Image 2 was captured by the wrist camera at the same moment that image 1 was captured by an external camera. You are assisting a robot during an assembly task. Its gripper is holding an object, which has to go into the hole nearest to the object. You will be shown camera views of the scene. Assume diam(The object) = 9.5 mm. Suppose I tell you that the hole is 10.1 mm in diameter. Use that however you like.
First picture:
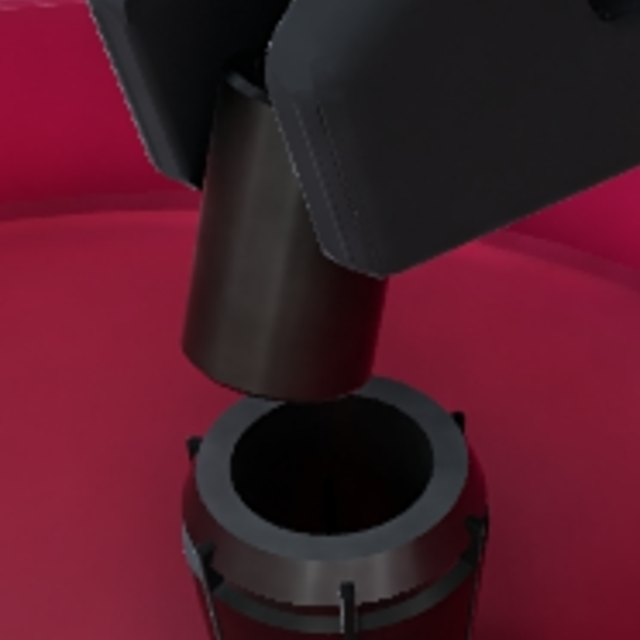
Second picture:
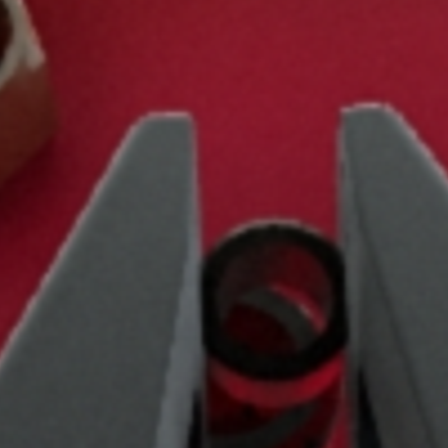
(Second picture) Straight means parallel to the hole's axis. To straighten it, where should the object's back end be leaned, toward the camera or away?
It should be leaned away from the camera.
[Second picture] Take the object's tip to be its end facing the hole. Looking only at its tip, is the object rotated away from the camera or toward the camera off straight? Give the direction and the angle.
Away from the camera, 20°
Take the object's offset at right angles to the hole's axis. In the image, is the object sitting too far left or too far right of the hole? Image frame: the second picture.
Right
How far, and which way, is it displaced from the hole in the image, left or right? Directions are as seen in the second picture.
3.5 mm right
